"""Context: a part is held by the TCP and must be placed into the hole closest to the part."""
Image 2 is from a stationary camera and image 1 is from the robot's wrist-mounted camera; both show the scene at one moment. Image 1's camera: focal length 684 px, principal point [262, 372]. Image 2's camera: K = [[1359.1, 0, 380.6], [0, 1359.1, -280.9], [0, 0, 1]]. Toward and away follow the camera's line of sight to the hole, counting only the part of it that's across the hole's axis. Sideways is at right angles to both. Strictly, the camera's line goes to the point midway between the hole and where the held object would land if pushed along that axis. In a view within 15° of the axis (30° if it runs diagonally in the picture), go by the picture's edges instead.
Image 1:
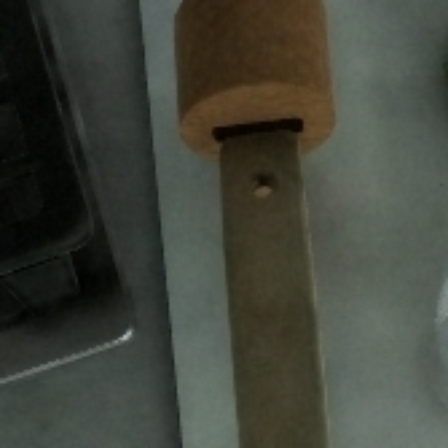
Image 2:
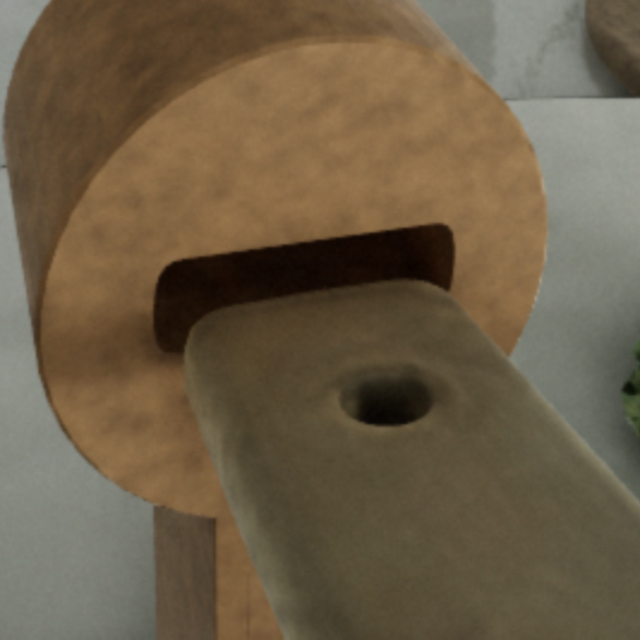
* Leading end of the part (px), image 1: [258, 136]
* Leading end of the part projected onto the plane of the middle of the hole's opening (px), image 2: [305, 313]
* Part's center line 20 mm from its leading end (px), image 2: [385, 437]

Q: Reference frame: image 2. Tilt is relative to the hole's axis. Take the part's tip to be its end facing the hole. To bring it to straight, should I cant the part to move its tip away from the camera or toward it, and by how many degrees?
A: Tip toward the camera, 8°

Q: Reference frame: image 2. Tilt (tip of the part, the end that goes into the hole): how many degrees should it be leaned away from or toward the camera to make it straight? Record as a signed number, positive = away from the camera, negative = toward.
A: -8°

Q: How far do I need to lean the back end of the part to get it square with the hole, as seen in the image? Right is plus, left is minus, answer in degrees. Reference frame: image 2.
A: -5°

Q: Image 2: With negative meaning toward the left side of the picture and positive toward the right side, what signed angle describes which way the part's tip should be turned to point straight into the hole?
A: +5°
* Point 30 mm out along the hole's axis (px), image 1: [264, 220]
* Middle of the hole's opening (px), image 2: [309, 287]
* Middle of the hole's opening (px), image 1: [257, 130]
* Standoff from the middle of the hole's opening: 0.7 mm

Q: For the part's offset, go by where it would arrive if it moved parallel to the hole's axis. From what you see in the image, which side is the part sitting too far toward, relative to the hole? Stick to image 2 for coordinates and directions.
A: The left
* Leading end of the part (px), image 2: [307, 318]
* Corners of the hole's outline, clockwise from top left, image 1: [209, 127], [303, 116], [304, 132], [215, 142]
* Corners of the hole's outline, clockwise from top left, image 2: [154, 263], [458, 220], [450, 308], [151, 358]

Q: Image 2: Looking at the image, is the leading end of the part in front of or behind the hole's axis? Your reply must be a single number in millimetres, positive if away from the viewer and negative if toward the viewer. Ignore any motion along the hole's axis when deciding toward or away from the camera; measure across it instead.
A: +2.4
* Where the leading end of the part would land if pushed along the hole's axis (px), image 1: [258, 134]
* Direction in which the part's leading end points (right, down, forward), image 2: [-0.35, -0.06, 0.93]
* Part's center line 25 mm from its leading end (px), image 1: [263, 204]

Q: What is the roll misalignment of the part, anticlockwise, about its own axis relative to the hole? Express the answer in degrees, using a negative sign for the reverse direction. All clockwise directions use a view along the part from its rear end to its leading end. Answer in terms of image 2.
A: 0
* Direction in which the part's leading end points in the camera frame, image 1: [-0.07, -0.95, 0.32]

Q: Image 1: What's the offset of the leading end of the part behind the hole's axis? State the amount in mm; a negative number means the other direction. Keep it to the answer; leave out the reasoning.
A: +2.7

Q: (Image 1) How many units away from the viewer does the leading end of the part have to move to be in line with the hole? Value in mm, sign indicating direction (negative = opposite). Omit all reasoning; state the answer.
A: -2.7
